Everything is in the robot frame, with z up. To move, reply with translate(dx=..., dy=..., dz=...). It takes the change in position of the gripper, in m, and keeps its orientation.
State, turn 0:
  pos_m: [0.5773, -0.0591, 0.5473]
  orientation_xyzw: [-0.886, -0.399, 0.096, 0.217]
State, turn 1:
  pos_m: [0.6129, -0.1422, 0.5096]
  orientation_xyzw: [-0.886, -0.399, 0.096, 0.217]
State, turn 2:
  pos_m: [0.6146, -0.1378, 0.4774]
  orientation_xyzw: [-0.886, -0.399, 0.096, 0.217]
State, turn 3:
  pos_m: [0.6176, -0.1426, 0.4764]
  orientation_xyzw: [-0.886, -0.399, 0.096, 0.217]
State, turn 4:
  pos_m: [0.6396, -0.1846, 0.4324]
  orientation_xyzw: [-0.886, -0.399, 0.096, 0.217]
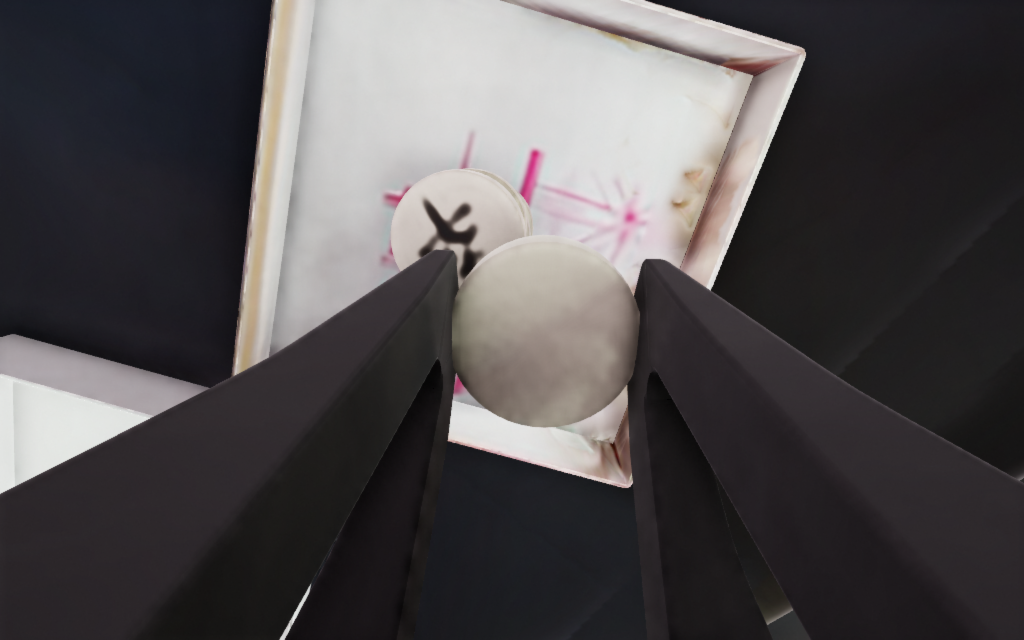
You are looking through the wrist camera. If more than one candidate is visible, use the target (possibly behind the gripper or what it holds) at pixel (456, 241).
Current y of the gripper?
-0.1846
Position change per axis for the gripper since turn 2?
[0.0250, -0.0468, -0.0450]
